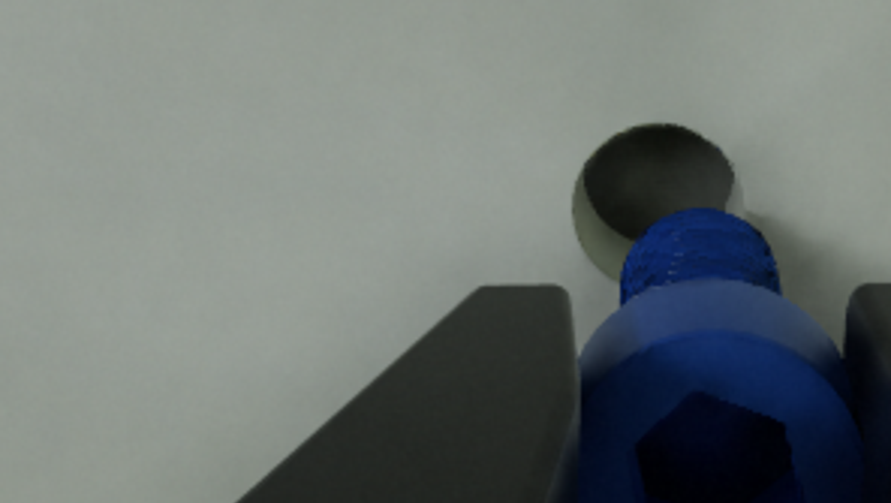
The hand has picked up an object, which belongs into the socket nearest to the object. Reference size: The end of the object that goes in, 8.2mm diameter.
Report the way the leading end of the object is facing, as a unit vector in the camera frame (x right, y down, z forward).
[0.07, -0.29, 0.96]
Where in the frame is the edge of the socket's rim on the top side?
[659, 124]
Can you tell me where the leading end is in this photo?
[699, 279]
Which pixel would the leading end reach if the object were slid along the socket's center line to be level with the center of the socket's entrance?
[698, 269]
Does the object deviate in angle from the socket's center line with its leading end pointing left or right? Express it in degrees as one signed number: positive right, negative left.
0
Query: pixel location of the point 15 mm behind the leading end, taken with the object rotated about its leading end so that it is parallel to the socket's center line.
[704, 340]
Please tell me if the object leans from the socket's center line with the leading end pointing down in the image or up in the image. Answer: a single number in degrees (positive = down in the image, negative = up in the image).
-6
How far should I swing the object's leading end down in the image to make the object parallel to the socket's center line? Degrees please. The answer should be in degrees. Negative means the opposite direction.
6
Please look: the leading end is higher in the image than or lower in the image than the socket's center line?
lower
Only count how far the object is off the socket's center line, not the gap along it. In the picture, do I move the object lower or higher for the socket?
Move it higher in the picture.
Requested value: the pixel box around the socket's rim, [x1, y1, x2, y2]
[574, 125, 741, 290]
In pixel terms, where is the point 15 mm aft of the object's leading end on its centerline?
[706, 374]
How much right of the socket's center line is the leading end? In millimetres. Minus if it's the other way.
2.2
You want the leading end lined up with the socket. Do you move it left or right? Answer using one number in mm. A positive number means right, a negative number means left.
-2.2
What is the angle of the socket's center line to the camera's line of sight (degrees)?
9
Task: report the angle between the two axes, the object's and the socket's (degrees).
6
